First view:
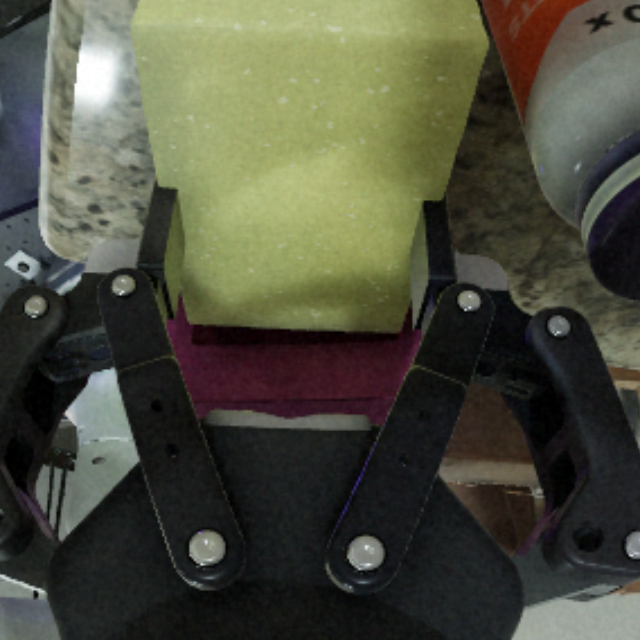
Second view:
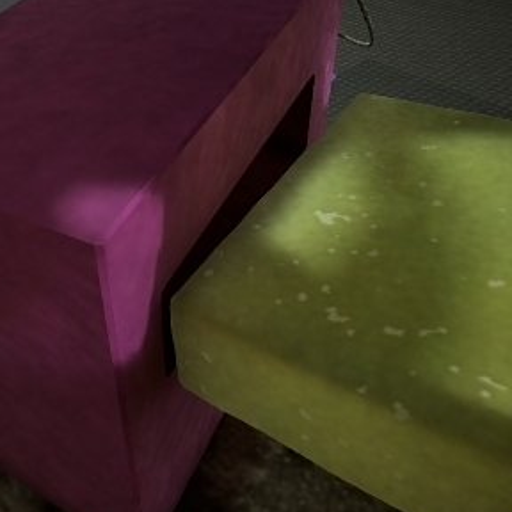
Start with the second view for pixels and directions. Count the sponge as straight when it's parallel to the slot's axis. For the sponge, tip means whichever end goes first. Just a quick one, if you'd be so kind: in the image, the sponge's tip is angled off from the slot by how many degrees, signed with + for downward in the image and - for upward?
-3°

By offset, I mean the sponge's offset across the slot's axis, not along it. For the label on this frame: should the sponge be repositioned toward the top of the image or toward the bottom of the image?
Top

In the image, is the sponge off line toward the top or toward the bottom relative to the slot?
Toward the bottom

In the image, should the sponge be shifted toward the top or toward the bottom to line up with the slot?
Toward the top

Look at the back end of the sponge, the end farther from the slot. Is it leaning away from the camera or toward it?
Toward it

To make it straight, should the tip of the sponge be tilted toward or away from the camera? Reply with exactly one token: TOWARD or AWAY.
TOWARD

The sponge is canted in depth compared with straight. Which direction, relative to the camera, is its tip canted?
Away from the camera
